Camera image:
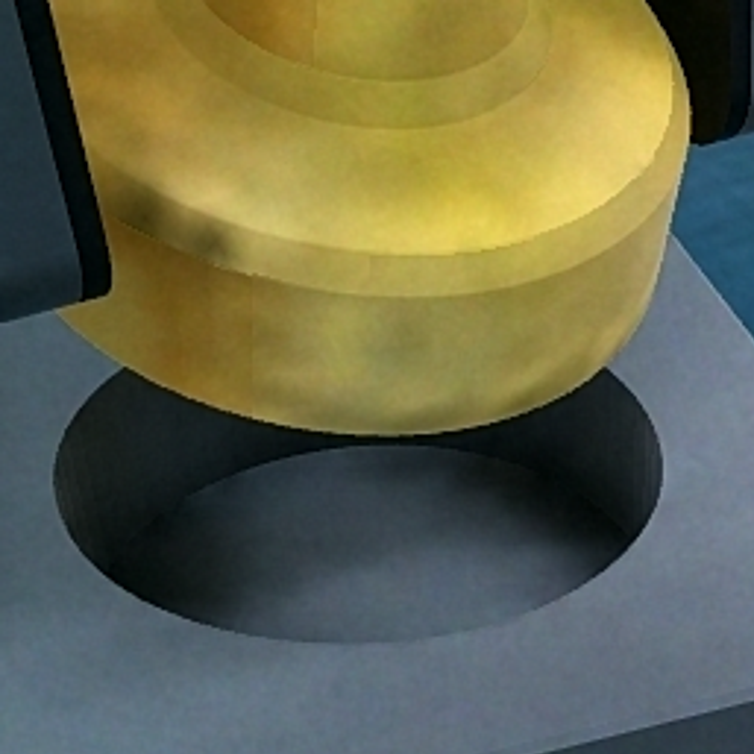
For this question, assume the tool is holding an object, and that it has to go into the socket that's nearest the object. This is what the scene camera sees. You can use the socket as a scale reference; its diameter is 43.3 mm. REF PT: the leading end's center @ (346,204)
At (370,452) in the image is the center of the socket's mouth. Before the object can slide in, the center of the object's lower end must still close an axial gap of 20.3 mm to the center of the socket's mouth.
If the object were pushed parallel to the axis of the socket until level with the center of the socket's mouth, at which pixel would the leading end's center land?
(369,454)

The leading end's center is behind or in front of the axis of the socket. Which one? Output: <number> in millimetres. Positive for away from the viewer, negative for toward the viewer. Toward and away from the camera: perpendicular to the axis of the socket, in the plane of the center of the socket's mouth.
0

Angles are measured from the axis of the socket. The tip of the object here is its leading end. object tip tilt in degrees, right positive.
-7

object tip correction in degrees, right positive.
7

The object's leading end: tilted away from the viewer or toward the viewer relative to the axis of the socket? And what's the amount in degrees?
Away, 16°

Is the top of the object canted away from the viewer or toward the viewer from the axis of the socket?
Toward

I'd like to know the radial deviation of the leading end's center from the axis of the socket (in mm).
0 mm
